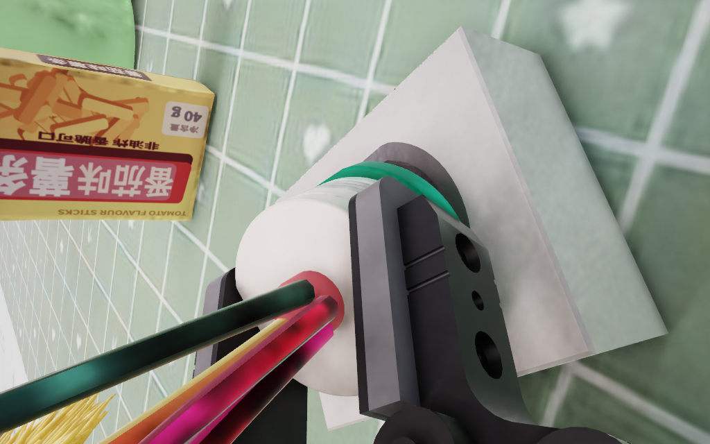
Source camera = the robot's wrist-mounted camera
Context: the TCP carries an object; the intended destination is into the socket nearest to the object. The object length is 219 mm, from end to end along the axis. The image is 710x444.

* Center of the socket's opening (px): (386, 250)
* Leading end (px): (379, 256)
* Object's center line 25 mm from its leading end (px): (316, 301)
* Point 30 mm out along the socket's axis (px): (276, 253)
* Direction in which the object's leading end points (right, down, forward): [0.49, -0.27, 0.83]
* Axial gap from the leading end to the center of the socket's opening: 8.7 mm
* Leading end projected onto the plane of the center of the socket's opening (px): (408, 255)
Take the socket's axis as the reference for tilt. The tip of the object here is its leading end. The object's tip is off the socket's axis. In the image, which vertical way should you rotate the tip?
Down
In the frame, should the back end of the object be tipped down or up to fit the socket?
up
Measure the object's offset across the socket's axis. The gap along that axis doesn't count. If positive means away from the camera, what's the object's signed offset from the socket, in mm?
-7.4 mm
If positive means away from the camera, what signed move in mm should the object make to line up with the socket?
+7.4 mm
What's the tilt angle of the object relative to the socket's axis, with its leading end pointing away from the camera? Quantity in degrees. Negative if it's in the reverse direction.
+19
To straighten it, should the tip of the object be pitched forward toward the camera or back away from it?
The tip should be pitched forward toward the camera.
